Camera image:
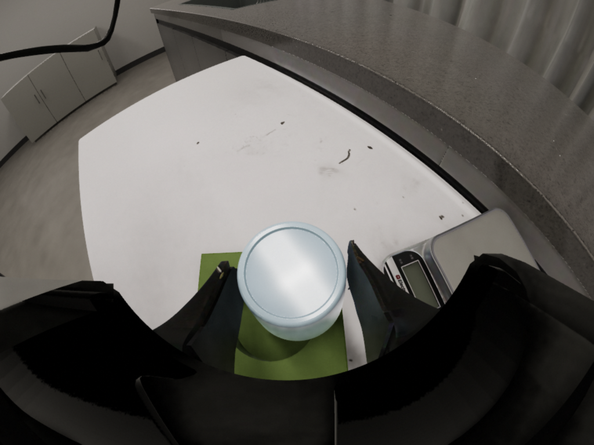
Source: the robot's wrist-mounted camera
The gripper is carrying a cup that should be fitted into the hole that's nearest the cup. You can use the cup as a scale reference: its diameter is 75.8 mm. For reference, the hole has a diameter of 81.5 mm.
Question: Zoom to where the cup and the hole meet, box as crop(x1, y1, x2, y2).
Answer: crop(190, 180, 430, 420)
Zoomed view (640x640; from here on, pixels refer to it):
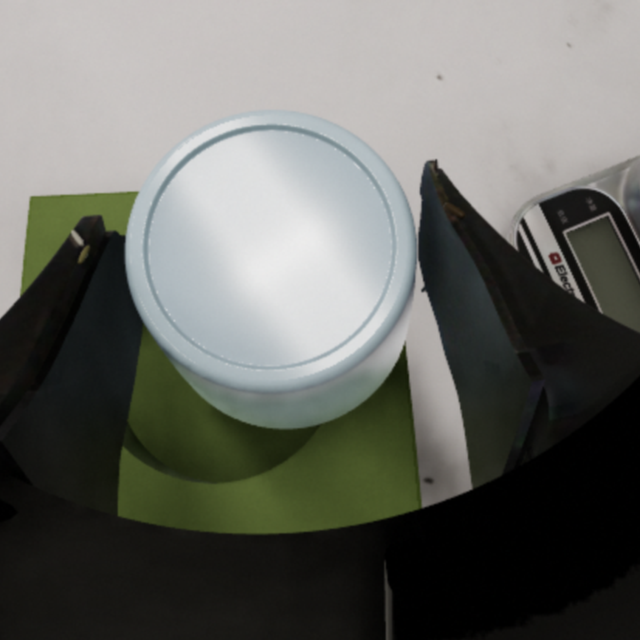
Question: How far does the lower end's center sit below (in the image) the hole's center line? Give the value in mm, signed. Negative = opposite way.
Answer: -13.7
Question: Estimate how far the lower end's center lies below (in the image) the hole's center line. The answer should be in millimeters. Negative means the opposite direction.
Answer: -13.7
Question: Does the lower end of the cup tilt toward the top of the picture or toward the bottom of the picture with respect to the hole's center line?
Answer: Up
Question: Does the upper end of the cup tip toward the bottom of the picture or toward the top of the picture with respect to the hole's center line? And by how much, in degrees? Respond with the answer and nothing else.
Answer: 7 deg down
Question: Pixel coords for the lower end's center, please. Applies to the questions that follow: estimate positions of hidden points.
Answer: (285, 303)
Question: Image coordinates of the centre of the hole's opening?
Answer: (211, 354)
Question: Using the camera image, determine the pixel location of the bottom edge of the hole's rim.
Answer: (207, 483)
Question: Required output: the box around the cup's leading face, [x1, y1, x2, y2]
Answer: [162, 183, 409, 428]
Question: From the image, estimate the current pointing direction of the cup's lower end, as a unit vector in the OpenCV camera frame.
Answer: [0.04, 0.41, 0.91]
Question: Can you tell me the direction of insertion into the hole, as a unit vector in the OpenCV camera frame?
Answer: [0.04, 0.51, 0.86]
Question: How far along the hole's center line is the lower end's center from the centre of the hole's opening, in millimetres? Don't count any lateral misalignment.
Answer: Unclear from nearly end-on: about 6 to 29 mm. A look from the side would help.
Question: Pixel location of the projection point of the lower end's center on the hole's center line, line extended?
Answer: (205, 346)
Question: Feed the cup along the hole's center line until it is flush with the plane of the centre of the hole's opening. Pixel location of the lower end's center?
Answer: (286, 313)
